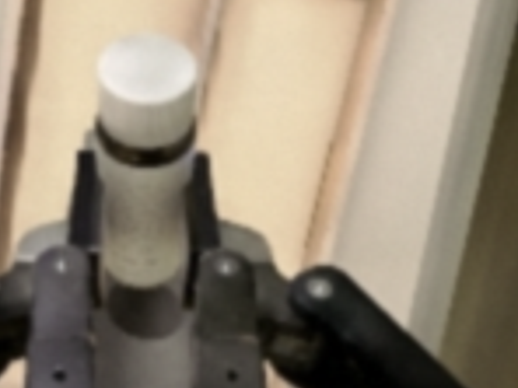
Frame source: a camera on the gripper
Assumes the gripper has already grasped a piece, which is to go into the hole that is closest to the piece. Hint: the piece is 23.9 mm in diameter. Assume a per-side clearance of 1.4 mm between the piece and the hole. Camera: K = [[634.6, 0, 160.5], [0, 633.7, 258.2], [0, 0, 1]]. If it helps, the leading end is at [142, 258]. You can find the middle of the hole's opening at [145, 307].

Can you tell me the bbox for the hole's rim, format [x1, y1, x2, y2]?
[106, 276, 183, 340]

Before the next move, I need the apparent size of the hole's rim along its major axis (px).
80

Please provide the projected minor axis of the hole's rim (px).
60

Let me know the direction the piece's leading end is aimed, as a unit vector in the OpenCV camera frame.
[-0.04, 0.51, 0.86]

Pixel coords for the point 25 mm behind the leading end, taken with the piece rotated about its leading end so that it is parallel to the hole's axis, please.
[161, 199]

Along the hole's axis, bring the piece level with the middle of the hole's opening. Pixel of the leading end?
[128, 300]

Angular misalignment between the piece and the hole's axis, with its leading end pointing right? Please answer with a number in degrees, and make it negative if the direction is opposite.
8

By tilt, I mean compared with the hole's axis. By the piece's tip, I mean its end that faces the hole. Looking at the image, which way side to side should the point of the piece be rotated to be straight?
Left

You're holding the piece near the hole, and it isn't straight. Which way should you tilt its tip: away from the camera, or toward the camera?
toward

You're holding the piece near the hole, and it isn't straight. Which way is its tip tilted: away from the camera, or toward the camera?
away
